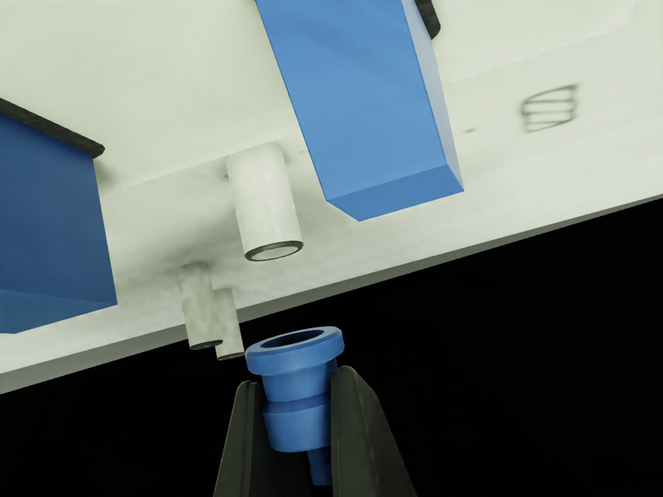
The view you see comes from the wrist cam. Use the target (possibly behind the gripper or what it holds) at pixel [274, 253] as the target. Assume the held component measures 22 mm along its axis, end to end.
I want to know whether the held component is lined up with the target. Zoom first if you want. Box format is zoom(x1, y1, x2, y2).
zoom(110, 87, 520, 497)
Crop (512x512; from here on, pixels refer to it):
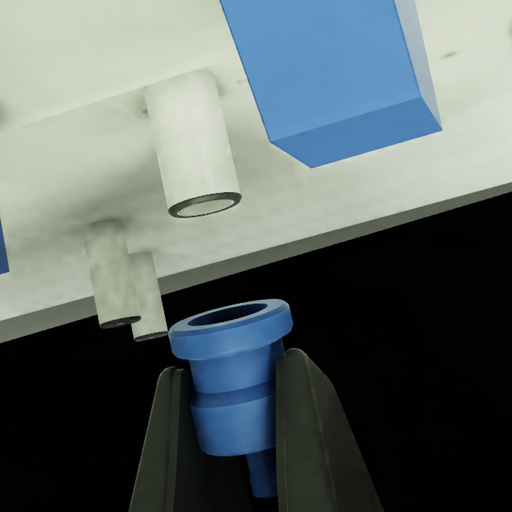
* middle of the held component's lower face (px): (227, 314)

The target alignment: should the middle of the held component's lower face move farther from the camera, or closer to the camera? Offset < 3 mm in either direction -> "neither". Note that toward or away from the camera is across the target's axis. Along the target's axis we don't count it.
closer
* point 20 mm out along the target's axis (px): (243, 384)
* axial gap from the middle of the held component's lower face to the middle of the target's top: 11 mm

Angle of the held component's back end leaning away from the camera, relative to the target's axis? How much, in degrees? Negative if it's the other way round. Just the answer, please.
+15
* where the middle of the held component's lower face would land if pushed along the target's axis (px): (207, 222)
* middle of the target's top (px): (205, 208)
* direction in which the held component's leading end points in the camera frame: [-0.22, -0.97, -0.06]
